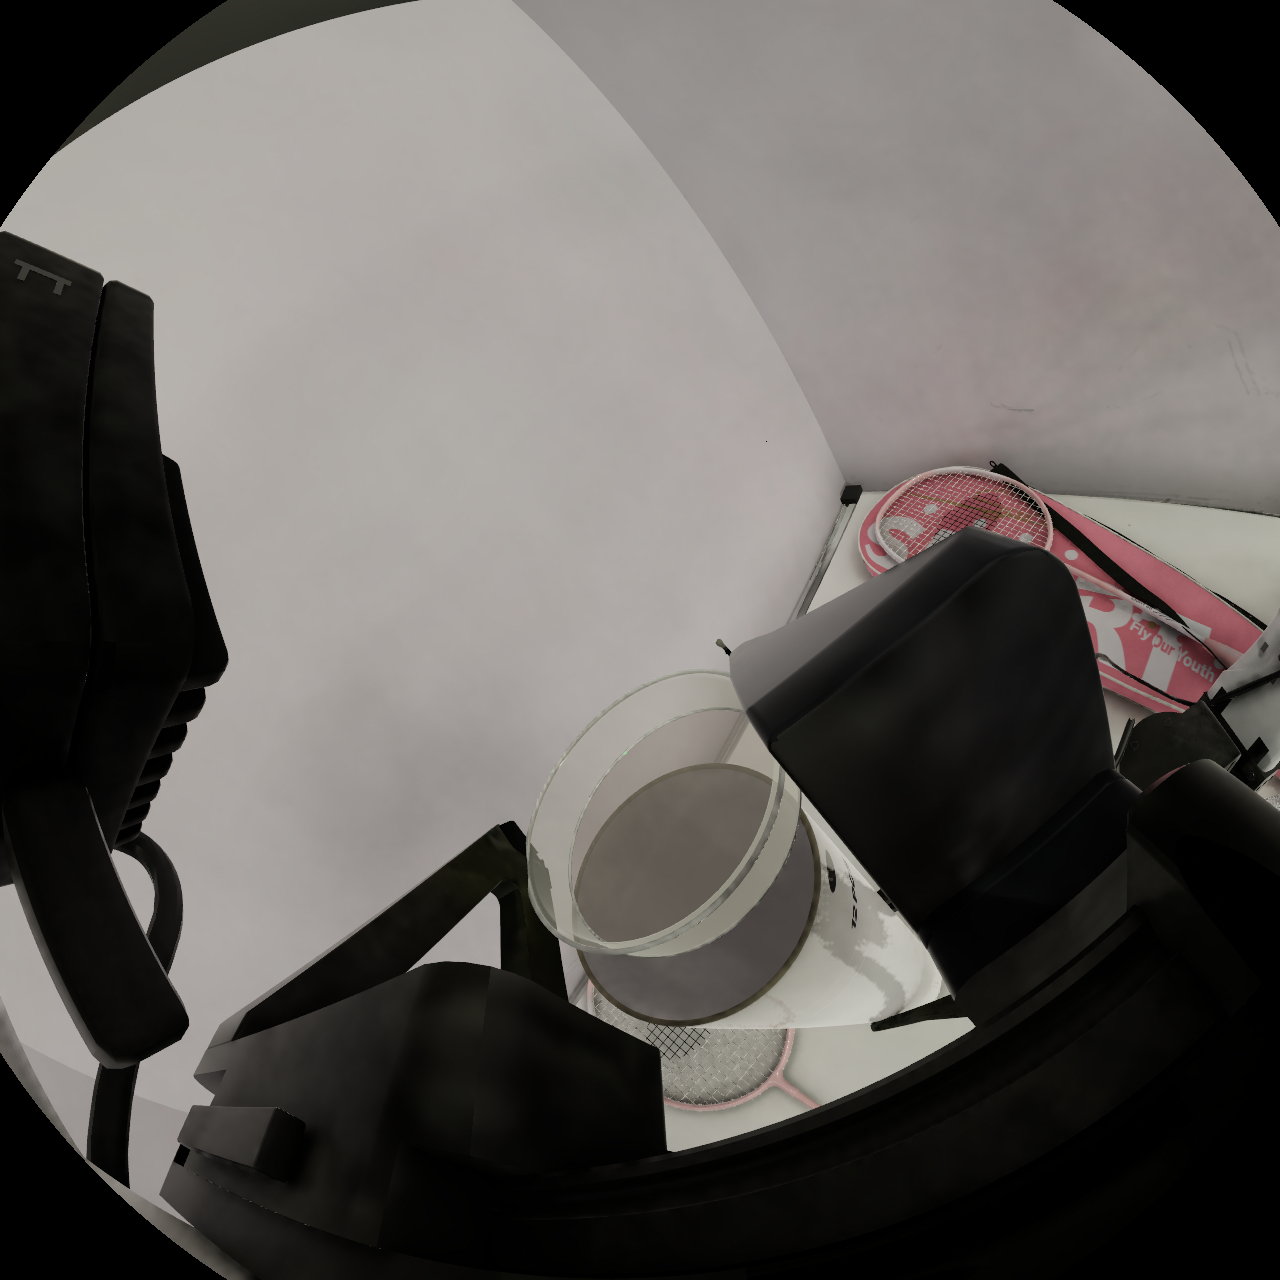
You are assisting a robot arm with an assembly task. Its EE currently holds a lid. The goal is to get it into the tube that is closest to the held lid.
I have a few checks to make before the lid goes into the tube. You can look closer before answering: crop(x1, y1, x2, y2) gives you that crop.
crop(450, 450, 1060, 1060)
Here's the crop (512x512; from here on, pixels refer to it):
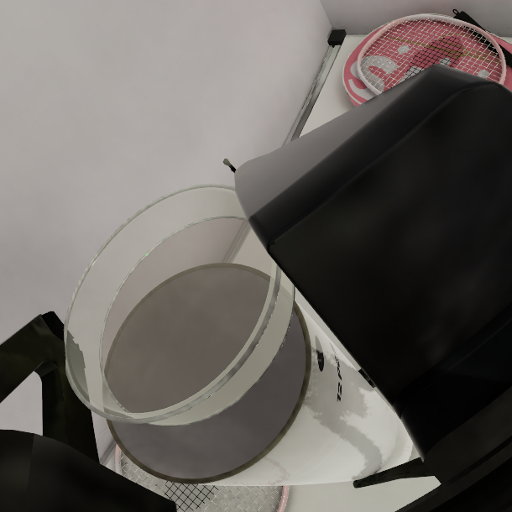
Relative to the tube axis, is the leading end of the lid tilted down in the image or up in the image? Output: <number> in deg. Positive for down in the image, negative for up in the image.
+1
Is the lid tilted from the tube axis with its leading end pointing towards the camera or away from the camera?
towards
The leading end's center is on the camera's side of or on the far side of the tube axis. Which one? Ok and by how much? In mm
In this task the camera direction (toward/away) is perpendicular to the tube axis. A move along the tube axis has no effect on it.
far side, 4 mm
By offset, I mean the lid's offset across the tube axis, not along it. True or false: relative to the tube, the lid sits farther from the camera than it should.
True
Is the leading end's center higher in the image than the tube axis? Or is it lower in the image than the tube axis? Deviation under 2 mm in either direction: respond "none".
higher
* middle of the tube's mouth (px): (194, 367)
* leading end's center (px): (186, 313)
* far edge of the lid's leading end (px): (125, 280)
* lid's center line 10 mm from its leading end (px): (163, 297)
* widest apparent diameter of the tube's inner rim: 222 px
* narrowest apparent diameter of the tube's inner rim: 187 px
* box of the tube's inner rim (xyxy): [106, 267, 305, 479]
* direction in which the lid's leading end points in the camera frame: [0.61, 0.63, 0.49]
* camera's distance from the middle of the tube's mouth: 12.4 cm
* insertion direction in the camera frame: [0.55, 0.60, 0.58]
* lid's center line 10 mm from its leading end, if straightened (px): (166, 299)
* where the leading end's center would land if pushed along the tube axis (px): (206, 326)
